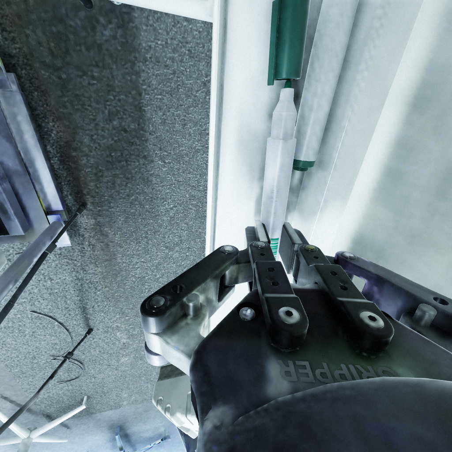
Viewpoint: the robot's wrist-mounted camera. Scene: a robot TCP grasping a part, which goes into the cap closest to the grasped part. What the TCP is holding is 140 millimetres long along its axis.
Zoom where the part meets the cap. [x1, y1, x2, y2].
[250, 50, 350, 150]
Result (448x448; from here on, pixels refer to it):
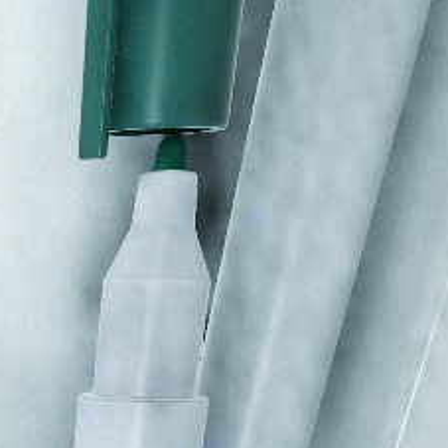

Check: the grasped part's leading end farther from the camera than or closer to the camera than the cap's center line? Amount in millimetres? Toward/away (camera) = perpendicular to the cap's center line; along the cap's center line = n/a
Hard to tell from this view: probably between 11.0 mm closer and 7.0 mm farther. A closer look or another angle would help.

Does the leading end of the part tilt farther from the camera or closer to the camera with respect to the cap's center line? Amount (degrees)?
Farther, 5°

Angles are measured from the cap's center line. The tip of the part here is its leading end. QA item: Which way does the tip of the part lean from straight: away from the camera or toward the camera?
The tip leans 5° away from the camera.

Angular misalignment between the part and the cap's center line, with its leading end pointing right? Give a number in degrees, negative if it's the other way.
1

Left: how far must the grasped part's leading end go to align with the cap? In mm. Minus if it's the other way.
2.1
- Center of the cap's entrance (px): [156, 131]
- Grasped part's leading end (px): [173, 135]
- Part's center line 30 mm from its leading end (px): [143, 395]
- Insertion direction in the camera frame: [-0.03, -0.86, -0.51]

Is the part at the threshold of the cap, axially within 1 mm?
Yes
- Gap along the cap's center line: 0.8 mm
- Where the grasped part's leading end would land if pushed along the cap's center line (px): [174, 128]
